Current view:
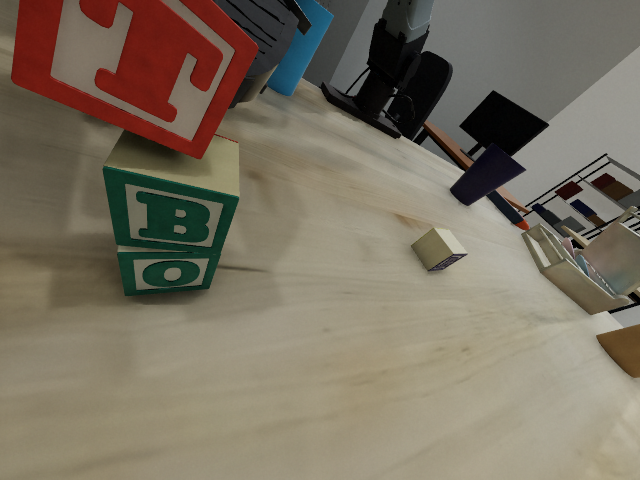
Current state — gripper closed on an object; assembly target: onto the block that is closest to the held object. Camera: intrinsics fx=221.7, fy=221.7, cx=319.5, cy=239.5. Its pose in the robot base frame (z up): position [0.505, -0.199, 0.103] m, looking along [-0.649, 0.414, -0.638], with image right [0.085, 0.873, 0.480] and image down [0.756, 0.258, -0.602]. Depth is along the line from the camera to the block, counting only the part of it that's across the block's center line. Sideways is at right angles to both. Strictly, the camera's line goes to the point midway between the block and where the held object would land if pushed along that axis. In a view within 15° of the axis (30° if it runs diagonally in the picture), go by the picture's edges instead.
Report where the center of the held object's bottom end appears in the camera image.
(126, 102)
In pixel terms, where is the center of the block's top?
(187, 151)
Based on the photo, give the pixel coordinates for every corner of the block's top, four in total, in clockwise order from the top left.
(136, 105), (239, 141), (240, 198), (100, 166)
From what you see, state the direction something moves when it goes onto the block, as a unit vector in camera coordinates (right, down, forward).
[-0.48, 0.60, 0.64]
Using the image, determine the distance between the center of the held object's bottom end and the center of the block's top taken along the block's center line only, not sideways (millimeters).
7.1 mm
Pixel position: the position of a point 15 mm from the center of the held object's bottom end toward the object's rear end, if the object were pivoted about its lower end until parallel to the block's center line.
(121, 27)
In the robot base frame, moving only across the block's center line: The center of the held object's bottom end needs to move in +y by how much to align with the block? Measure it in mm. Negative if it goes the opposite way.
13.7
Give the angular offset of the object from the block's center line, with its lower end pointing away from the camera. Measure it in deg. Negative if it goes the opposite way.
-9
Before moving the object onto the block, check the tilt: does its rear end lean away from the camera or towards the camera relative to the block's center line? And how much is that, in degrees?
away, 9°
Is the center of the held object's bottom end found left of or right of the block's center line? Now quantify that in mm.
left, 13.1 mm
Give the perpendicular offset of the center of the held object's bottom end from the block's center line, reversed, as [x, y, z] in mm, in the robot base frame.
[-0.2, 13.7, 0.0]
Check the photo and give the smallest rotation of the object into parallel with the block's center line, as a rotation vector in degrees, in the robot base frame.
[13, 13, 0]
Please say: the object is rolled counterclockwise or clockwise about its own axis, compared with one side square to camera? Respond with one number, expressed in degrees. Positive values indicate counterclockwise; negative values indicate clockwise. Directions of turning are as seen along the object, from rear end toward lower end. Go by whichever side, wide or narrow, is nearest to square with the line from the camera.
6
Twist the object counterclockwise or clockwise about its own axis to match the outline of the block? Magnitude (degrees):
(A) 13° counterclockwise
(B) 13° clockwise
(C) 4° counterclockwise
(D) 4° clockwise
B
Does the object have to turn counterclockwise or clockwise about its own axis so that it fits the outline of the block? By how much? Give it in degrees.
clockwise, 13°
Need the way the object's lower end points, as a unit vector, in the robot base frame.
[0.22, -0.22, -0.95]
